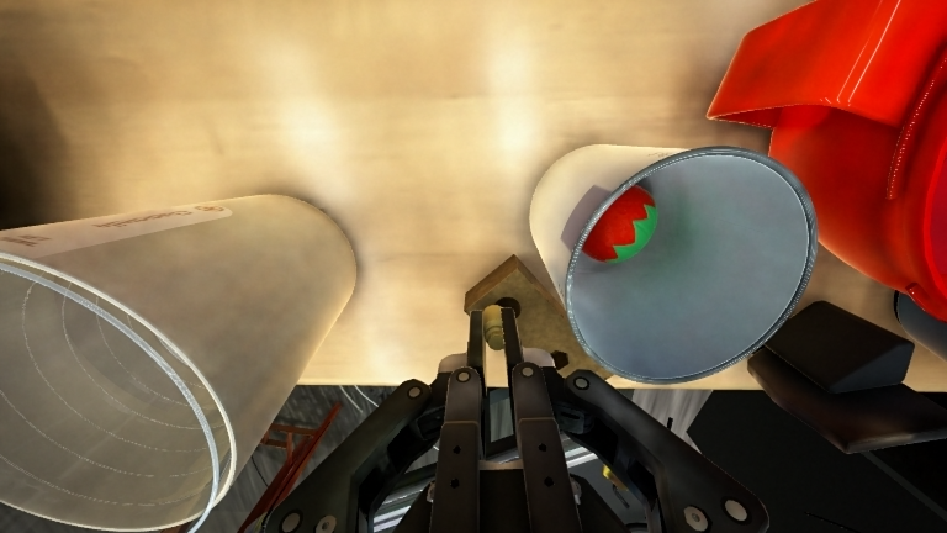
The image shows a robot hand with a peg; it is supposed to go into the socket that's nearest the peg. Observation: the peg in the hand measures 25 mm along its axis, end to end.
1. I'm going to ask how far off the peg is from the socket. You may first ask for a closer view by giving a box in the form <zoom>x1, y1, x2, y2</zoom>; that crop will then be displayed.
<zoom>430, 250, 560, 380</zoom>
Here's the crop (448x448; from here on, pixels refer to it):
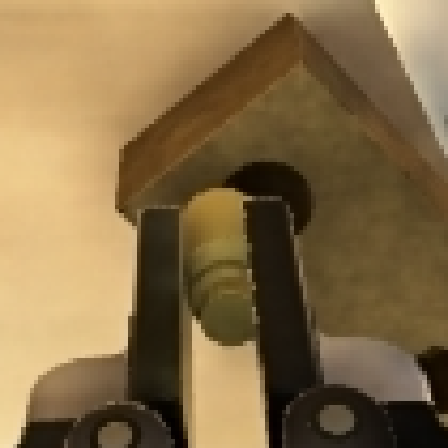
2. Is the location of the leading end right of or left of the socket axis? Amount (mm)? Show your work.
Leading end at [222, 225], socket at [266, 204]
Gap along the axis ≈ 8.2 mm
Pushed straight in, it lands at [220, 198]
Its miss has a component of 45.0 px left
Scale that way ≈ 6.25 px/mm
Offset = 45.0 / 6.25 = 7.2 mm
So: left, 7.2 mm
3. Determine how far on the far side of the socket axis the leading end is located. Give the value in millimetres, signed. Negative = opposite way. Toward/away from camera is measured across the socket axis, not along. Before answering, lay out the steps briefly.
Leading end at [222, 225], socket at [266, 204]
Gap along the axis ≈ 8.2 mm
Pushed straight in, it lands at [220, 198]
Its miss has a component of 9.9 px closer to the camera
Scale that way ≈ 5.48 px/mm
Offset = 9.9 / 5.48 = 1.8 mm
So: -1.8
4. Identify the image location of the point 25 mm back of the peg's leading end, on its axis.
[227, 317]
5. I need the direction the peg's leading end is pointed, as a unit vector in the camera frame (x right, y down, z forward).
[0.03, -0.34, 0.94]
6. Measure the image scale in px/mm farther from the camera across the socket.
5.5
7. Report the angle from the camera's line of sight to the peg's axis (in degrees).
29°
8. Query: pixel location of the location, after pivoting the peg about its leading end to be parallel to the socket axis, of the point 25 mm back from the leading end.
[229, 322]
